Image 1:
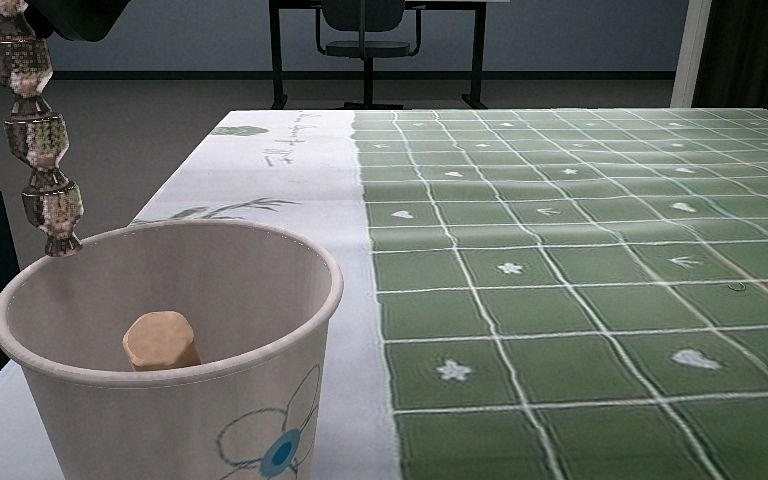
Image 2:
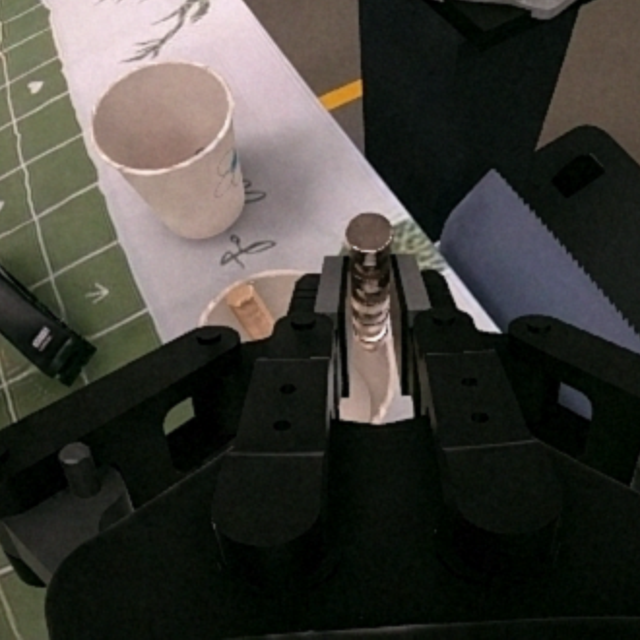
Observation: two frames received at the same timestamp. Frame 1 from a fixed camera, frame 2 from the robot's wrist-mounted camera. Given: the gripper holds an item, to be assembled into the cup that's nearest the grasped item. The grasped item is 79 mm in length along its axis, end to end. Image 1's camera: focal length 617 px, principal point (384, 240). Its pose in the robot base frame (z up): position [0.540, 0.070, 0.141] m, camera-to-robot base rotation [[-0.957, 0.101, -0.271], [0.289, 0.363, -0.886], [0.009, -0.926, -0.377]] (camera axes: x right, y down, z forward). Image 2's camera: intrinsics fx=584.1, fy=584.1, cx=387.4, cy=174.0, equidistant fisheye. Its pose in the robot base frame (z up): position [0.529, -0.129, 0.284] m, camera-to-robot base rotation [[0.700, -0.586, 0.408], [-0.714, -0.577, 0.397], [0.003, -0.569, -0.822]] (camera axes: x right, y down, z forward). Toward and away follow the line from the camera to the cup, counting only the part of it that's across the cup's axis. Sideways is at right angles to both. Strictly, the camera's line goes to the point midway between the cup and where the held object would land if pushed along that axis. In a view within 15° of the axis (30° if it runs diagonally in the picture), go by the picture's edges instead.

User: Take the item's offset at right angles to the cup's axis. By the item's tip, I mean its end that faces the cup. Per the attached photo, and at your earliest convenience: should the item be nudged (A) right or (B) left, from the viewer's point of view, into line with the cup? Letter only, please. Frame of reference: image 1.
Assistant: A
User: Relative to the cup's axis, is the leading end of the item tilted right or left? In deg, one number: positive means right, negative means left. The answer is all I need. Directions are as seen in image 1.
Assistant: 2
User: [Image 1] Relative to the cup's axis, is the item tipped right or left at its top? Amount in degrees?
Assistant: 2 degrees left
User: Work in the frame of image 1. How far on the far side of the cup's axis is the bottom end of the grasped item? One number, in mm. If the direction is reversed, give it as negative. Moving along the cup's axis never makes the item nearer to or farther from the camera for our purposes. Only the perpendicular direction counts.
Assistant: 19.5
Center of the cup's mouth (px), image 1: (182, 276)
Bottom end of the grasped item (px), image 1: (64, 251)
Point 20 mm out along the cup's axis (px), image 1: (171, 191)
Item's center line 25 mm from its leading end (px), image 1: (39, 146)
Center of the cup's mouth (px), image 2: (288, 362)
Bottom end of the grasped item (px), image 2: (370, 342)
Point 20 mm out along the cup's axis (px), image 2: (278, 345)
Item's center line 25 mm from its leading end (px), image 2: (370, 316)
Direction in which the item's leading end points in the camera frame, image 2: [-0.02, 0.59, 0.81]
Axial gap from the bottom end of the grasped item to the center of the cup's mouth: 2.6 mm
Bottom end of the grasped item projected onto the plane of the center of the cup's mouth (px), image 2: (370, 344)
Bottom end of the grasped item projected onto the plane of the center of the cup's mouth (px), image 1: (66, 261)
